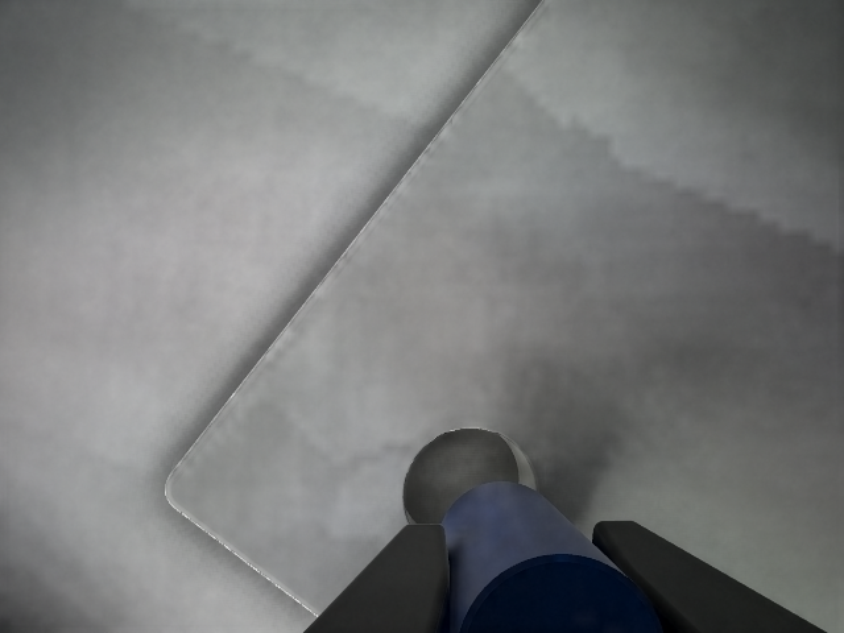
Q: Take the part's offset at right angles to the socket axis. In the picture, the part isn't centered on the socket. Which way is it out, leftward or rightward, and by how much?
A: Rightward, 3.5 mm
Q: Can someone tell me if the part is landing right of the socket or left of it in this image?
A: It's landing right of it.
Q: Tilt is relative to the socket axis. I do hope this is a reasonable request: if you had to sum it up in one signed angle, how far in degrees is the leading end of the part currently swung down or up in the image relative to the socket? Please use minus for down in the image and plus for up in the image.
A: -2°
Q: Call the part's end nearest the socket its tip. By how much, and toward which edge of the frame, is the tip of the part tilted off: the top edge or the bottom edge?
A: 2° toward the bottom edge
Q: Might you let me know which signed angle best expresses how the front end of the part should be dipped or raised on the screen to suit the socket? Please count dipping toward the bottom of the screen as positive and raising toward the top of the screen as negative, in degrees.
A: -2°
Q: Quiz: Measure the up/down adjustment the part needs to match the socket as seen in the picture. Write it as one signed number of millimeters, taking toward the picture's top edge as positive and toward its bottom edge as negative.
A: +5.9 mm
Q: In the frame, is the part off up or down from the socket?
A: down
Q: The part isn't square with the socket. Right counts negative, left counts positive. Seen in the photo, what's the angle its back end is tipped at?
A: 3°
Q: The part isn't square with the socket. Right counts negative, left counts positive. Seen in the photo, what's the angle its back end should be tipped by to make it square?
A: -3°
